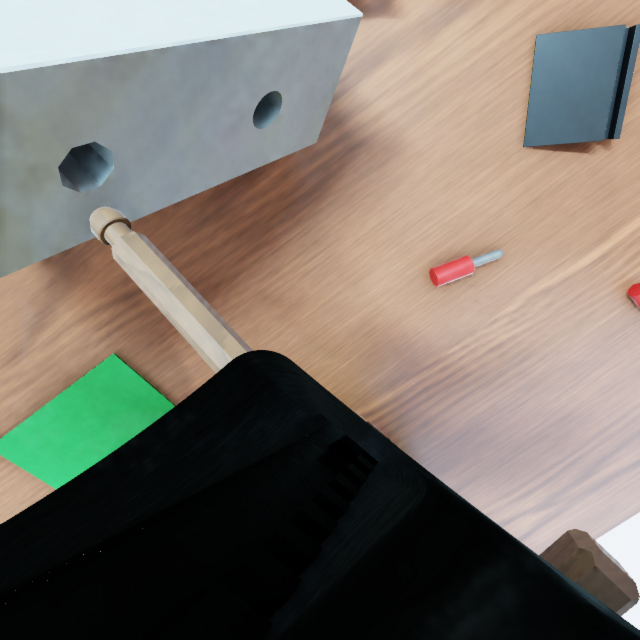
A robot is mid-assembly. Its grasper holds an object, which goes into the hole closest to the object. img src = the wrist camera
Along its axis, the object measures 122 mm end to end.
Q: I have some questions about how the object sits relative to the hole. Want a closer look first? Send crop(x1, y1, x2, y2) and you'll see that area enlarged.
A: crop(0, 70, 220, 290)
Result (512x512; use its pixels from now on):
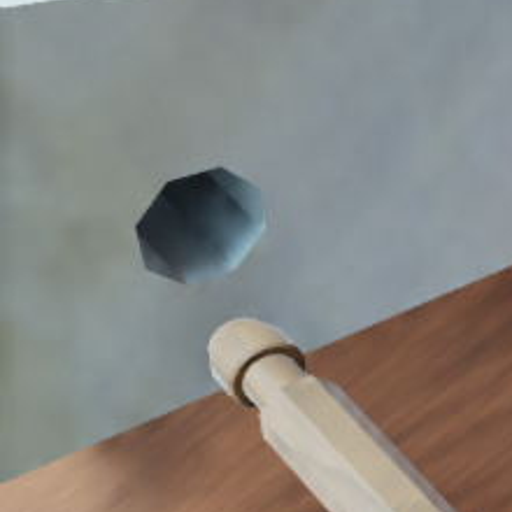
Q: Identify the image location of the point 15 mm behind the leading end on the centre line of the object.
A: (322, 434)
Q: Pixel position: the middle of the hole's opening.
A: (203, 228)
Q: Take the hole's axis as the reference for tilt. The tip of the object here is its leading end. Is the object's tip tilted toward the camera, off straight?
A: No.
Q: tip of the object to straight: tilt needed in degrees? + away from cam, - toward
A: -5.7°
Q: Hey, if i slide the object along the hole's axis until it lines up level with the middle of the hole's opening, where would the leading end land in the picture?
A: (140, 242)
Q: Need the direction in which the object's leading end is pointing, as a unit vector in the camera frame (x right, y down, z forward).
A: [-0.69, -0.68, 0.25]
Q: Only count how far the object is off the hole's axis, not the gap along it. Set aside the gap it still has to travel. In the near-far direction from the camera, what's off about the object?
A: It's too near the camera.
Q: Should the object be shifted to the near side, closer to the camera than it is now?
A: No
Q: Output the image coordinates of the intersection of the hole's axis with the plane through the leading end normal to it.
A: (296, 321)
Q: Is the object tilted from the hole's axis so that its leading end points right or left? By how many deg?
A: 1.3 deg right
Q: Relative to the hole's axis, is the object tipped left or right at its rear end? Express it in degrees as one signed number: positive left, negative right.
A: +1.3
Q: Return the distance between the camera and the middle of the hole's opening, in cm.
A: 12.5 cm
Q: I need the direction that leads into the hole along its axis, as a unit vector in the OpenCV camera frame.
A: [-0.71, -0.69, 0.15]
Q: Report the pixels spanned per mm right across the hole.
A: 9.3
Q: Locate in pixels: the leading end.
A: (236, 340)
